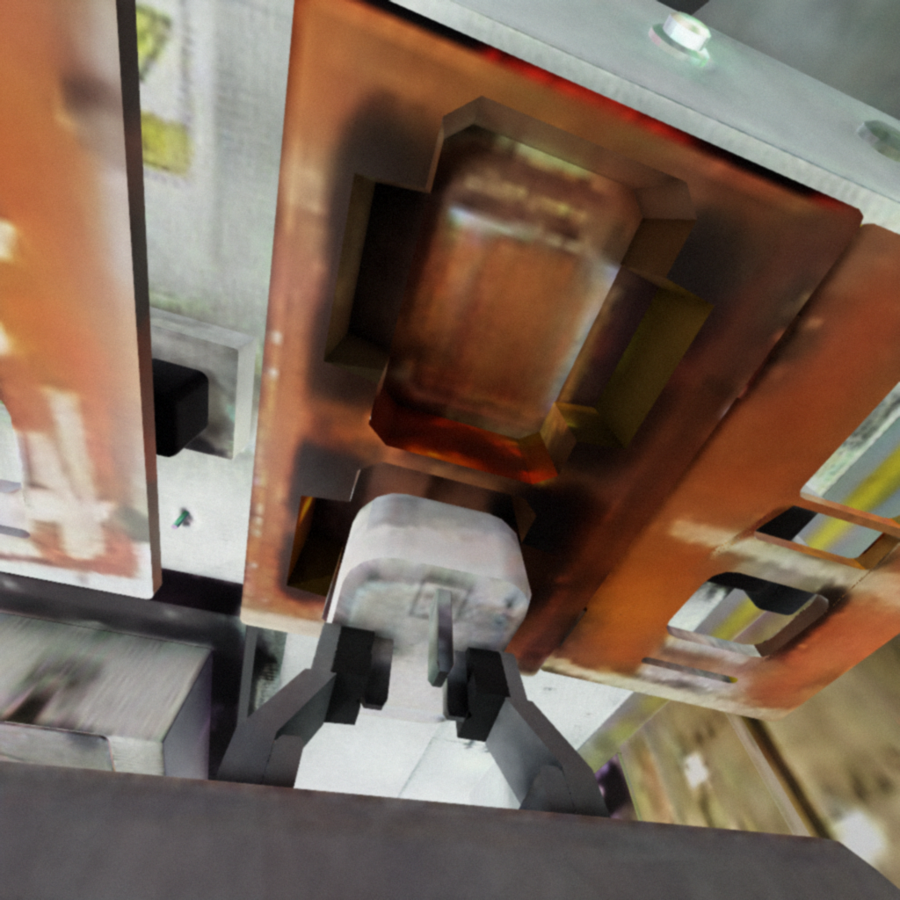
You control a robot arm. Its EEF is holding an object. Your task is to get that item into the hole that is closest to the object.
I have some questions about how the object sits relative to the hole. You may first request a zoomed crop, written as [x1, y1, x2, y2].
[190, 370, 620, 800]
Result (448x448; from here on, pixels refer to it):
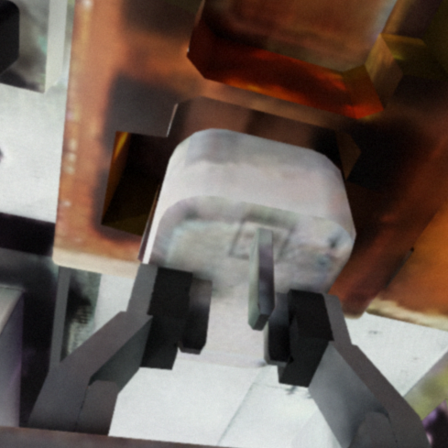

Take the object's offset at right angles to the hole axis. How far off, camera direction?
3.4 mm too far from the camera.

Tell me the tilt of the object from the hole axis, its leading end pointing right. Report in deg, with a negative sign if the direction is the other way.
-1
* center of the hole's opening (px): [239, 209]
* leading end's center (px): [237, 219]
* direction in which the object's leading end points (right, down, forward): [-0.02, -0.50, 0.86]
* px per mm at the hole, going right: 2.8
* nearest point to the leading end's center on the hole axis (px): [239, 212]
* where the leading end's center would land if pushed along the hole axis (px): [237, 216]
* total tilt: 1 deg
